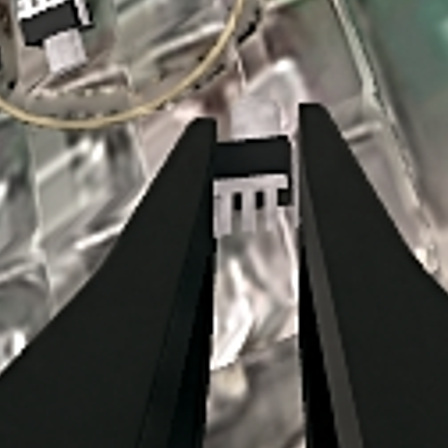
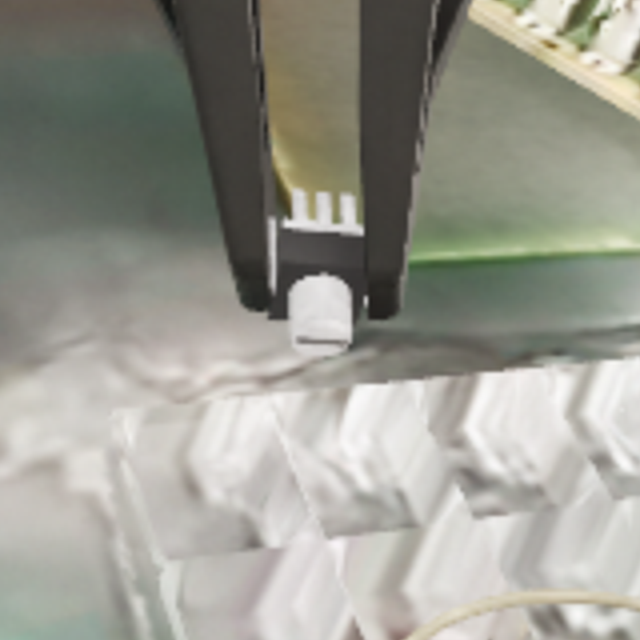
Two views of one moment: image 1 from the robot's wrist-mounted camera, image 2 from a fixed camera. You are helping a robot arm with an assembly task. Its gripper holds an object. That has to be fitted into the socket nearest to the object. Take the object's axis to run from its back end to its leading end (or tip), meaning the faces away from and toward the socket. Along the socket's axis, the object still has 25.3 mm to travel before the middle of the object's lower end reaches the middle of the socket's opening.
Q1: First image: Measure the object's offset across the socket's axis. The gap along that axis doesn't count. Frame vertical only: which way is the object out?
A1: Toward the bottom

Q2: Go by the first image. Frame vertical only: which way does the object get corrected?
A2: Toward the top

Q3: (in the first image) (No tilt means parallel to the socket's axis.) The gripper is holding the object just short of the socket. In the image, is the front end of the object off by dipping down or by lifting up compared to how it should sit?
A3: down
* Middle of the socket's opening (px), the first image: x=347, y=204
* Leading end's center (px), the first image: x=265, y=188
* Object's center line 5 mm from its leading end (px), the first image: x=256, y=173
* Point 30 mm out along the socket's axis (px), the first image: x=306, y=172
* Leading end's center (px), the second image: x=311, y=306
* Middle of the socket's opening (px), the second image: x=213, y=476
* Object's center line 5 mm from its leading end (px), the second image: x=319, y=276
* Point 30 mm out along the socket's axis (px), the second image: x=260, y=268
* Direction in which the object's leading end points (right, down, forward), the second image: [-0.22, 0.66, 0.72]
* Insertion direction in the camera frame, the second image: [-0.24, 0.80, 0.55]
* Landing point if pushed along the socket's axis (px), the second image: x=269, y=477
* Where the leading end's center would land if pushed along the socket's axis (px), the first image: x=306, y=213
